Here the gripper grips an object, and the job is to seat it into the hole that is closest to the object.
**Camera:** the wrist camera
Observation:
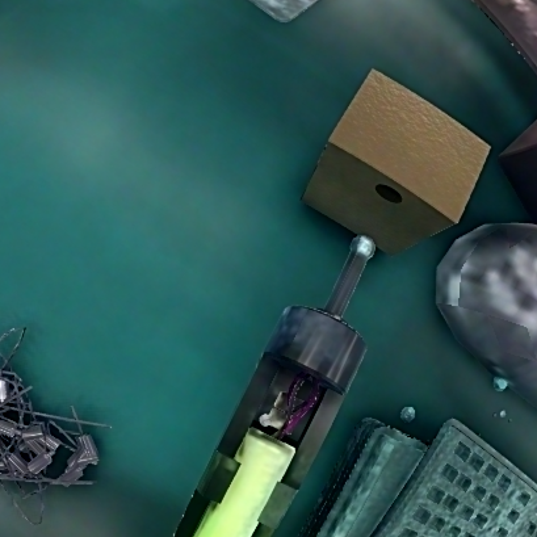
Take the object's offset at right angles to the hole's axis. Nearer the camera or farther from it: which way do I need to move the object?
Nearer the camera.
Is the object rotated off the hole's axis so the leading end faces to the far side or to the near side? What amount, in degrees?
8 degrees to the far side
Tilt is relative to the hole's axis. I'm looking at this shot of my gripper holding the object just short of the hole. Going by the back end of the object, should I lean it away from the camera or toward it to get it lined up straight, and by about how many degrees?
Away from the camera, 8°
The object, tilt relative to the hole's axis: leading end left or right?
Left
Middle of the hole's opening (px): [388, 193]
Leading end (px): [366, 237]
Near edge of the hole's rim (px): [391, 187]
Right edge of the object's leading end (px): [376, 242]
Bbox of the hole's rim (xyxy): [375, 184, 402, 203]
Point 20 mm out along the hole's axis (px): [360, 245]
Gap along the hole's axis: 15 mm
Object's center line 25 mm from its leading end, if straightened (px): [329, 305]
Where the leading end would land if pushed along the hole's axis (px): [387, 200]
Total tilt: 9 degrees
